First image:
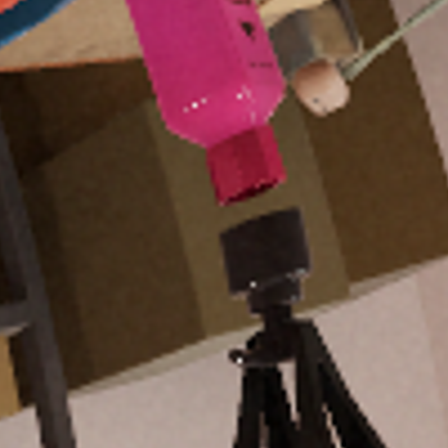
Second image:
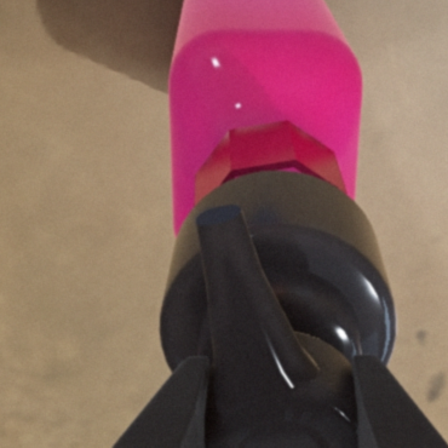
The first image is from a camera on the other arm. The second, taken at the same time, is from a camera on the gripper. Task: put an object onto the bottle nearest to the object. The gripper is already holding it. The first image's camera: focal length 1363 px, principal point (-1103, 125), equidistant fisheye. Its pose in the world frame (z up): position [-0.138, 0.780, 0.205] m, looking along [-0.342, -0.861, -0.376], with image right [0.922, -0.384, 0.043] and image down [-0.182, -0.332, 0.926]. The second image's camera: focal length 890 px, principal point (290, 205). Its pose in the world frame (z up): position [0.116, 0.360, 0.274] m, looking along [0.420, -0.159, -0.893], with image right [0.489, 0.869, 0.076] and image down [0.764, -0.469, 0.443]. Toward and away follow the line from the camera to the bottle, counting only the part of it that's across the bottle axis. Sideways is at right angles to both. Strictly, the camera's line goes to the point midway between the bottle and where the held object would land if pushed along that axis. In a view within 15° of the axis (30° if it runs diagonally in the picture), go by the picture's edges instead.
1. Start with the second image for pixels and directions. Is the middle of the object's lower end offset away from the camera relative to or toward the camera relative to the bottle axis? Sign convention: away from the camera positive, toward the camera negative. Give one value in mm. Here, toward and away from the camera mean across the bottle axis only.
0

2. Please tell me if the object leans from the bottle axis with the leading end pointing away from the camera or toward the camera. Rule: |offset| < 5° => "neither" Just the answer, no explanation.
neither

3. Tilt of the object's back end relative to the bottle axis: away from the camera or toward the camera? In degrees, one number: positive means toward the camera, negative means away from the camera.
+3

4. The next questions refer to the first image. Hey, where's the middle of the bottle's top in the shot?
(252, 192)

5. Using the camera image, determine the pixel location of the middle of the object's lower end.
(260, 223)

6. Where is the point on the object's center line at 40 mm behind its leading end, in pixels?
(280, 335)

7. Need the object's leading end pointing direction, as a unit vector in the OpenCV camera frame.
[0.01, -0.94, 0.34]

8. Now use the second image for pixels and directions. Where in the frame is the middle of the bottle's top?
(275, 233)

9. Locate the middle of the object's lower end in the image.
(276, 267)

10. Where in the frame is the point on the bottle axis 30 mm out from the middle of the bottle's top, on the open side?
(288, 327)

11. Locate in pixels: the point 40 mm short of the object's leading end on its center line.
(281, 411)

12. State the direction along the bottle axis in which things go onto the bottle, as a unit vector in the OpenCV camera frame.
[-0.08, -0.44, 0.89]

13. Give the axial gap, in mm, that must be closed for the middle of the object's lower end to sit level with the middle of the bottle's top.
11 mm

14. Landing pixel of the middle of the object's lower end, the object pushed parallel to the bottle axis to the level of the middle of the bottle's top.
(272, 235)

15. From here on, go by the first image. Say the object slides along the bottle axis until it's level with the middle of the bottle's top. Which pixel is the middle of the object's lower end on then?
(251, 192)
